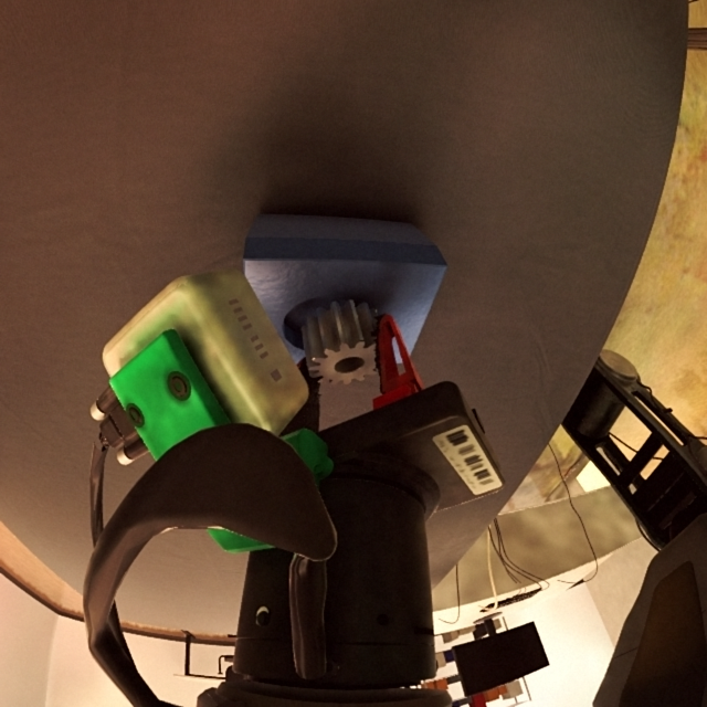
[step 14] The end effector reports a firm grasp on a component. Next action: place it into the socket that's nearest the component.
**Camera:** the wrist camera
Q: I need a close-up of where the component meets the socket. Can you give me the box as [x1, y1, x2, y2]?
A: [210, 220, 420, 430]
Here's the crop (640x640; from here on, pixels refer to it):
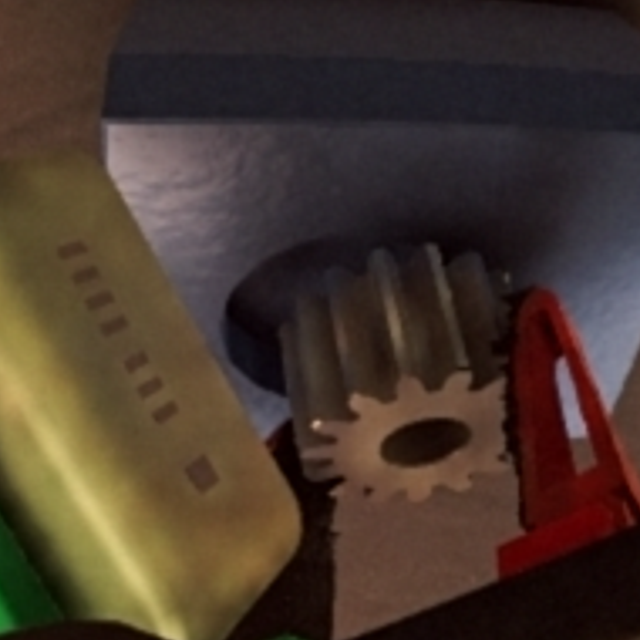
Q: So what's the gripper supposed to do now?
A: Swing the component's rear end 2.5 deg left and 7.2 deg towards the camera, pivoting on its leading end. Move the component 9.9 mm left and 3.2 mm away from the camera. Then guide it straight in.
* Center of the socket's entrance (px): [342, 326]
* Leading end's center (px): [397, 321]
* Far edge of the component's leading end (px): [404, 384]
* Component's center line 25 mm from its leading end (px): [425, 442]
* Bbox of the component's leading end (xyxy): [278, 242, 514, 387]
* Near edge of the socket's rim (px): [326, 236]
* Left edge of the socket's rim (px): [221, 345]
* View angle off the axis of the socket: 47.2 deg
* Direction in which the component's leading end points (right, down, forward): [-0.20, -0.84, 0.51]
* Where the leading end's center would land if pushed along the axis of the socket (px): [394, 305]
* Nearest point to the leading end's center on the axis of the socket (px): [344, 341]
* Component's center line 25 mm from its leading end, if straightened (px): [417, 432]
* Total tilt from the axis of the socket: 7.6 deg
